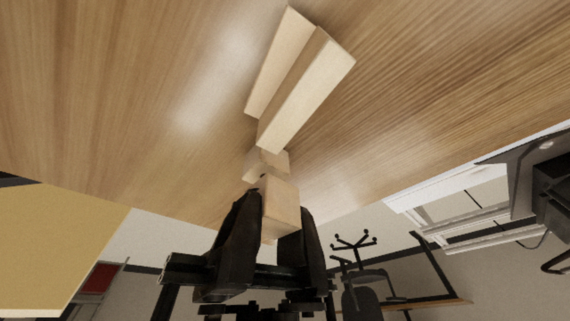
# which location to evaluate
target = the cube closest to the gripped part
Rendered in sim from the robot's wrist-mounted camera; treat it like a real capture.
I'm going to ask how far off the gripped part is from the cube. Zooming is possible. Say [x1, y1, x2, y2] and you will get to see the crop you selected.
[220, 140, 340, 260]
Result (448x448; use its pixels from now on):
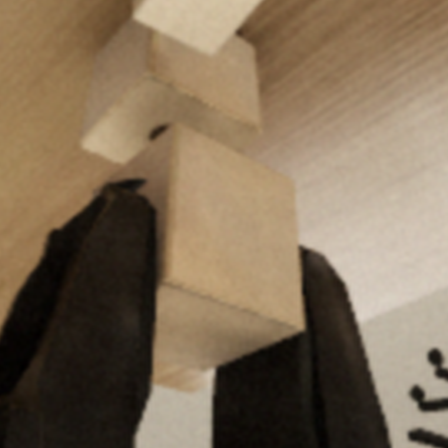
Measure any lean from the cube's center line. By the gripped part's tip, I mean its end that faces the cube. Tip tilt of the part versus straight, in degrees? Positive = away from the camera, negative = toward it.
-3°
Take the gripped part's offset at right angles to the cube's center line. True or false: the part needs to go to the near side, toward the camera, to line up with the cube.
False
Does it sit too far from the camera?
No.
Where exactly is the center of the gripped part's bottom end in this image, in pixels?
(194, 184)
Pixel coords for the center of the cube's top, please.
(170, 140)
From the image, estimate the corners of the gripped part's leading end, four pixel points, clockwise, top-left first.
(89, 190), (176, 119), (299, 179), (207, 235)
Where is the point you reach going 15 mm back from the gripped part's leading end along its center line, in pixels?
(191, 253)
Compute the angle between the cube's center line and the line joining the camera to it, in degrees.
51
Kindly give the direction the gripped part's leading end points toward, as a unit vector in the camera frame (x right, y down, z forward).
[-0.02, -0.74, 0.67]
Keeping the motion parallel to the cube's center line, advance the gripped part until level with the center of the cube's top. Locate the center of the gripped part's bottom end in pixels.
(195, 132)
